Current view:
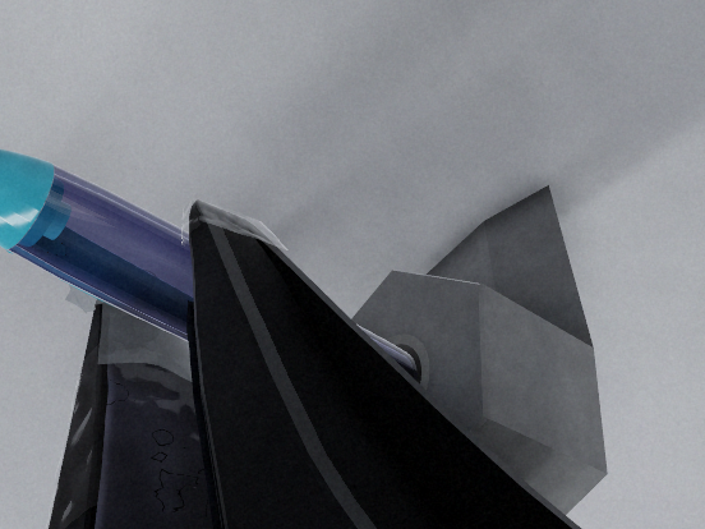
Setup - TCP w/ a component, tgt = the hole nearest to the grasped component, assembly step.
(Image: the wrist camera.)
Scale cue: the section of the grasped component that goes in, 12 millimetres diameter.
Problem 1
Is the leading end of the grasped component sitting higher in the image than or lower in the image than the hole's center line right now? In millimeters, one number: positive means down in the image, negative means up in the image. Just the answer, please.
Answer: 0.7
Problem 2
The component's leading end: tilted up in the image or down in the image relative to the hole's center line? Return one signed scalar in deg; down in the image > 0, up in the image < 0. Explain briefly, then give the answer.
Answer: Leading end at (386,389)
50 mm back along its center line: (78,231)
If it were straight, that would be at (70,246)
The difference has a component of 17.3 px up in the image
At about 8.89 px/mm, that's 17.3 / 8.89 = 1.9 mm
Its rear end leans asin(1.9 / 50) = 2° that way, so its leading end points down in the image
Answer: 2
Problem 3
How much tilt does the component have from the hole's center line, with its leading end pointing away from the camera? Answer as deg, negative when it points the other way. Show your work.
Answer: If it were straight, the component would be seen about 51° from end-on
It's seen about 51° from end-on
Its rear end leans 51 - 51 = 0°
Answer: 0
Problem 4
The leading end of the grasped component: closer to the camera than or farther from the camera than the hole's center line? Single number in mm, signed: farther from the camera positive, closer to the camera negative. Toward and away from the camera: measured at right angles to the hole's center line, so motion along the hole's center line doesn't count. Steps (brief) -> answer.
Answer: Leading end at (386,389), hole at (389,385)
Gap along the axis ≈ 3.3 mm
Pushed straight in, it lands at (403,396)
Its miss has a component of 16.8 px closer to the camera
Scale that way ≈ 4.42 px/mm
Offset = 16.8 / 4.42 = 3.8 mm
Answer: -3.8
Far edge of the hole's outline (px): (365,374)
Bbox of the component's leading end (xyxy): [356, 350, 417, 429]
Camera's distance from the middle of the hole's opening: 14.0 cm
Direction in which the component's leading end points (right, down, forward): [0.73, 0.43, 0.54]
